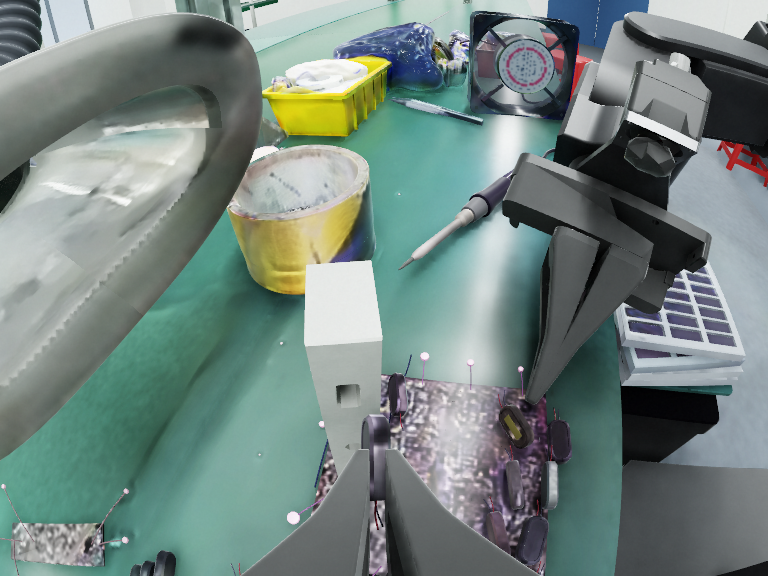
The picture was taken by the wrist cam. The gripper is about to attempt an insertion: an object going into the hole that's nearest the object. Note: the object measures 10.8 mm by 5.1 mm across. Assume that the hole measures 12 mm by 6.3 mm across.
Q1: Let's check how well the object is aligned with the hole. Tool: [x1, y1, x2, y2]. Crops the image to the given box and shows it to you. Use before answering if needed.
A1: [230, 340, 460, 570]
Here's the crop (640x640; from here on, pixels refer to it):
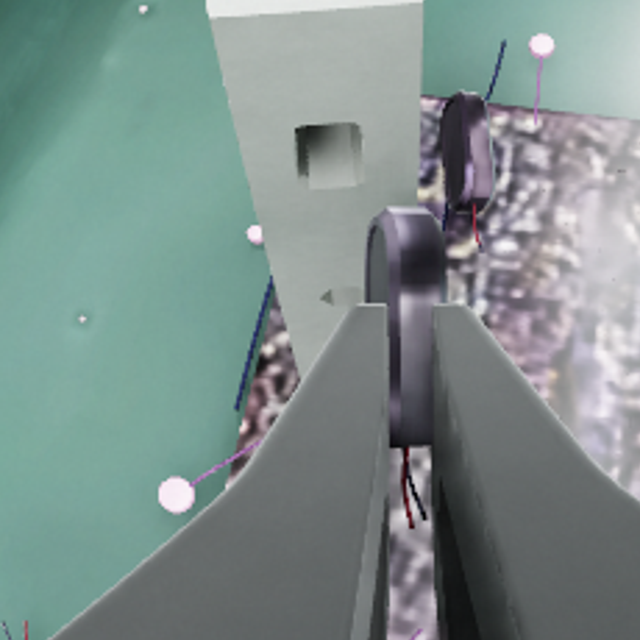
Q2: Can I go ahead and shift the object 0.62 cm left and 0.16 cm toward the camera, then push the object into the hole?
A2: Not yet. Tilt the object's tail end 6° right and 24° toward the camera, pivoting on its leading end. Turn it 13° counterclockwise, as seen from its tail end. Then make that move, and slide it straight in.
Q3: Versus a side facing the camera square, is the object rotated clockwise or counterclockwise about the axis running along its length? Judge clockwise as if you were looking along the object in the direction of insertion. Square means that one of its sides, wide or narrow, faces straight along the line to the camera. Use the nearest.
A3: clockwise
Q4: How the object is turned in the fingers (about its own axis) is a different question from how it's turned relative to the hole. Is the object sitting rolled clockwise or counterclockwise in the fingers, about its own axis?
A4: clockwise
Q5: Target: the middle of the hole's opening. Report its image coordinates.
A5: (329, 157)
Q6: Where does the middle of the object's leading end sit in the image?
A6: (403, 208)
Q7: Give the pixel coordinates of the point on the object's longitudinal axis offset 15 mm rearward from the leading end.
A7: (404, 374)
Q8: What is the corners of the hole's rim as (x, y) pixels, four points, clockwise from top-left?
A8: (288, 126), (362, 121), (365, 185), (299, 190)
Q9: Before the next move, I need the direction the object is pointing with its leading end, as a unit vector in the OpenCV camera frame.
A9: [-0.01, -0.93, 0.36]
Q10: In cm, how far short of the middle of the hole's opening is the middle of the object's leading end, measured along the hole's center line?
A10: 0.50 cm
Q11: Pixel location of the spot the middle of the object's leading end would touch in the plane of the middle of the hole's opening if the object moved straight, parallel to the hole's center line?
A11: (397, 160)
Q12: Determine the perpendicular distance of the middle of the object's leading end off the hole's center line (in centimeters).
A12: 0.64
